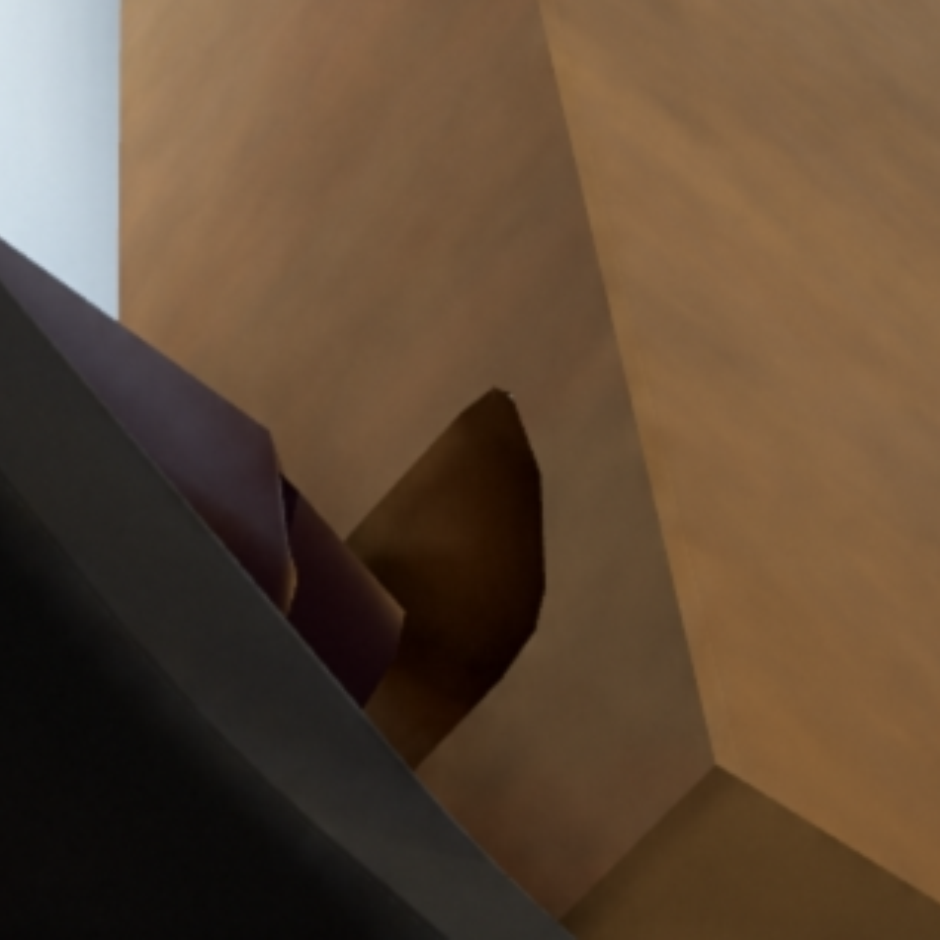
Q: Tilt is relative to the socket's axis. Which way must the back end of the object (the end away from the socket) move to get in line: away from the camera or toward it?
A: Away from the camera
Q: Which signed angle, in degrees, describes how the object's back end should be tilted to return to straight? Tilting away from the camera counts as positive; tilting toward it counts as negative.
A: +4.5°
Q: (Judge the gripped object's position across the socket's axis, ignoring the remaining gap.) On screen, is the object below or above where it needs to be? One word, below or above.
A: below
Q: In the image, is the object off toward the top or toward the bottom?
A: Bottom
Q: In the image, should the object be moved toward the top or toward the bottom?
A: Top
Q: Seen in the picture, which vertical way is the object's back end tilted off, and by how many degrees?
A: Up, 3.1°
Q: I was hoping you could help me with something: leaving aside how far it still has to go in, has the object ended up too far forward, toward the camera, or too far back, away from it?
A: back
